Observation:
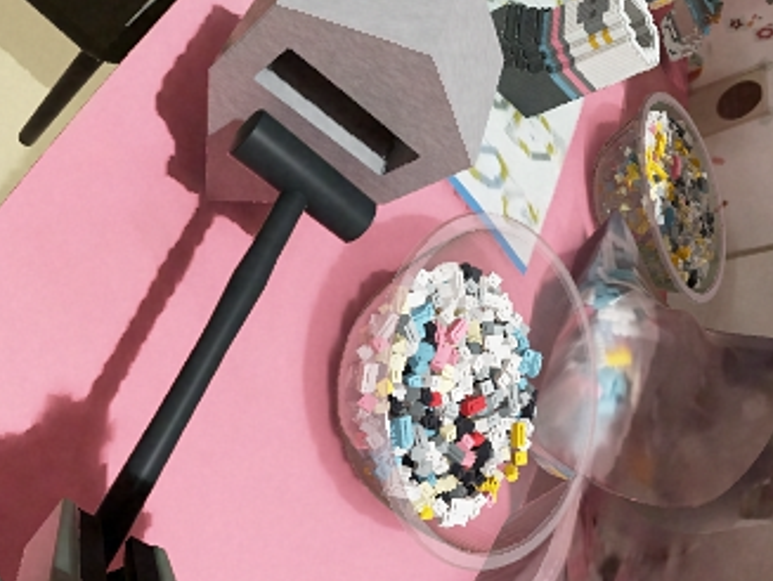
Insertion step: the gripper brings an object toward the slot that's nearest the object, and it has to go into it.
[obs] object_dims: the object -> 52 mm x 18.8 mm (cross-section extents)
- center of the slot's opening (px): [337, 116]
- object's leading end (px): [316, 156]
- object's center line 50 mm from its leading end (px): [248, 280]
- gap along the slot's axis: 6.7 mm
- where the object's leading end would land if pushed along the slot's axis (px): [323, 142]
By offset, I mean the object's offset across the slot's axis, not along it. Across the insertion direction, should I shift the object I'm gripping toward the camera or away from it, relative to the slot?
I should shift it toward the camera.
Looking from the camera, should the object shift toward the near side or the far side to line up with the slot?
Near side
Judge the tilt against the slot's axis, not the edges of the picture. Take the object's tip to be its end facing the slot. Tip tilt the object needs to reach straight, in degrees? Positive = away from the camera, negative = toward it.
+4°
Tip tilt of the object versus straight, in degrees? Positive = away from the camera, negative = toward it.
-4°
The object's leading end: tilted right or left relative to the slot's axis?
right
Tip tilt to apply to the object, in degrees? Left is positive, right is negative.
+2°
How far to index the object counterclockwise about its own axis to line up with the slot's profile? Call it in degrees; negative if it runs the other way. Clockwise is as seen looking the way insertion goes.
+1
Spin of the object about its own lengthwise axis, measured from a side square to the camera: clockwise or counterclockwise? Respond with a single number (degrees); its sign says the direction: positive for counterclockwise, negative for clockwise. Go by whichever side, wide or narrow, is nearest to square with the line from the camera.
-21
